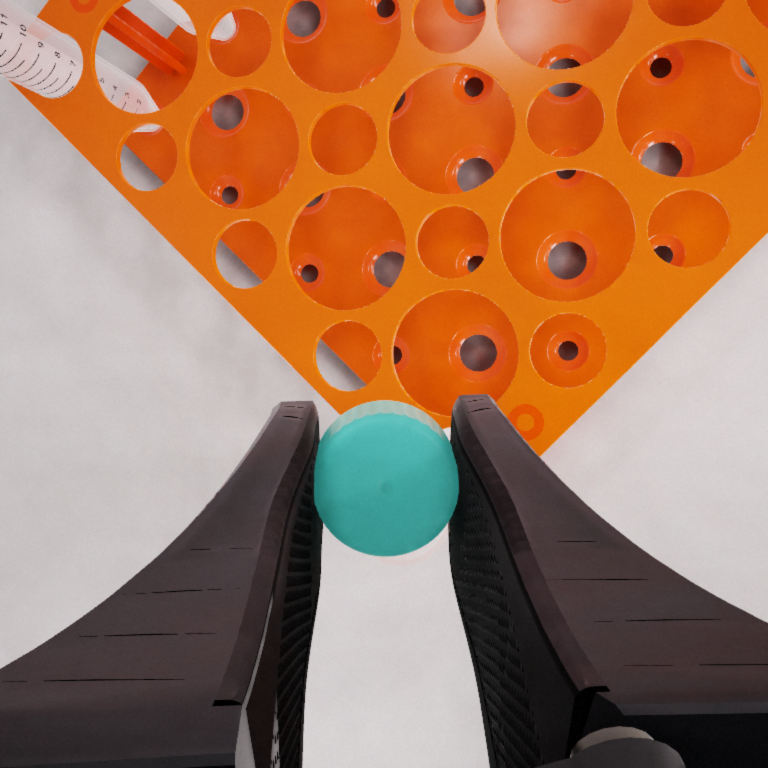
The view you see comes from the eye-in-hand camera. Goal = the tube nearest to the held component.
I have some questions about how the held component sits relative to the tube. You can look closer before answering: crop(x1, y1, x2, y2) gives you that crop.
crop(290, 330, 660, 700)
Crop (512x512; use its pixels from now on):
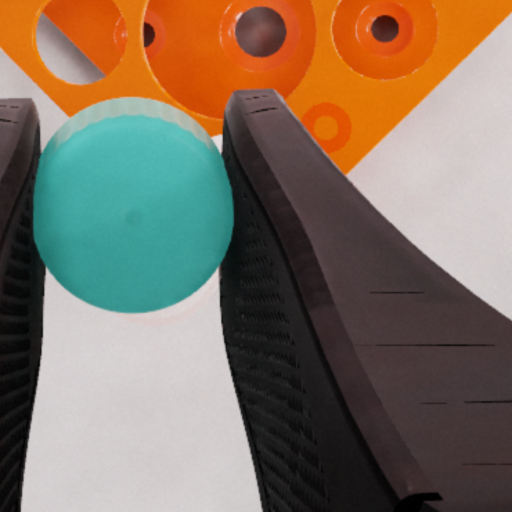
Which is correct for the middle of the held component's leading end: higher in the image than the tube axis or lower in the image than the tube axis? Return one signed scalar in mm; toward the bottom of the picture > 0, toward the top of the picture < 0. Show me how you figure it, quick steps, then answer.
Leading end at [131, 194], tube at [149, 253]
Gap along the axis ≈ 6.1 mm
Pushed straight on, it lands at [143, 186]
Its miss has a component of 66.7 px toward the top of the picture
Scale that way ≈ 8.74 px/mm
Offset = 66.7 / 8.74 = 7.6 mm
Answer: -7.6
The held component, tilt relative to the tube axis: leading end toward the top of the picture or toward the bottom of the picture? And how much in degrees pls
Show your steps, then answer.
Leading end at [131, 194]
10 mm back along its center line: [132, 216]
If it were straight, that would be at [107, 208]
The difference has a component of 6.9 px toward the bottom of the picture
At about 10.03 px/mm, that's 6.9 / 10.03 = 0.7 mm
Its back end leans asin(0.7 / 10) = 4° that way, so its leading end points toward the top of the picture
Answer: up, 4 degrees
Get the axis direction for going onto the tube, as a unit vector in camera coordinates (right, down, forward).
[0.23, -0.04, 0.97]
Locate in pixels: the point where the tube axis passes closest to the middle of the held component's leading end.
[137, 264]
